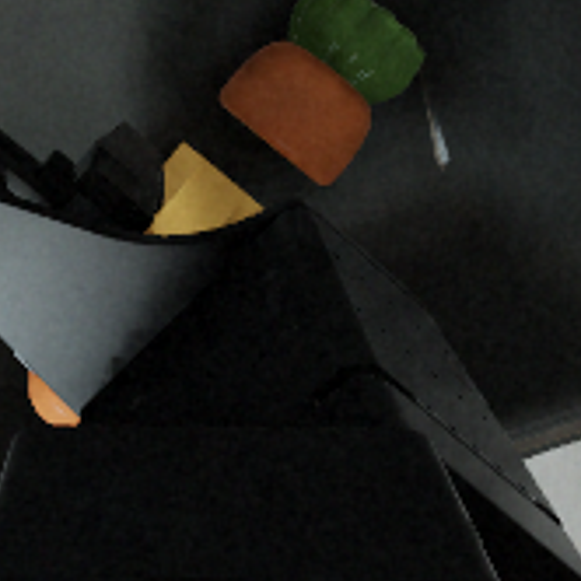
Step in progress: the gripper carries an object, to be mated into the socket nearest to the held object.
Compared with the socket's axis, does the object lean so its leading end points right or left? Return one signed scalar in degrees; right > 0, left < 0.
0

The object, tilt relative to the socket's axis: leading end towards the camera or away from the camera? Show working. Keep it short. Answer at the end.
Leading end at (234, 184)
50 mm back along its center line: (95, 354)
If it were straight, that would be at (99, 348)
The difference has a component of 7.5 px towards the camera
At about 1.73 px/mm, that's 7.5 / 1.73 = 4.3 mm
Its tail end leans asin(4.3 / 50) = 5° that way, so its leading end points away from the camera
Final answer: away

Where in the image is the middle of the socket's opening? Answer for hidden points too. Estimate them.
(269, 143)

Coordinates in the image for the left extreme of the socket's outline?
(223, 105)

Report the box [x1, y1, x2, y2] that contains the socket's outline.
[223, 106, 316, 181]

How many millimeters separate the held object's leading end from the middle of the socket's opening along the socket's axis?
12.4 mm

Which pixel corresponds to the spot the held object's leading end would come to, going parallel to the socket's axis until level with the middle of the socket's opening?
(268, 142)
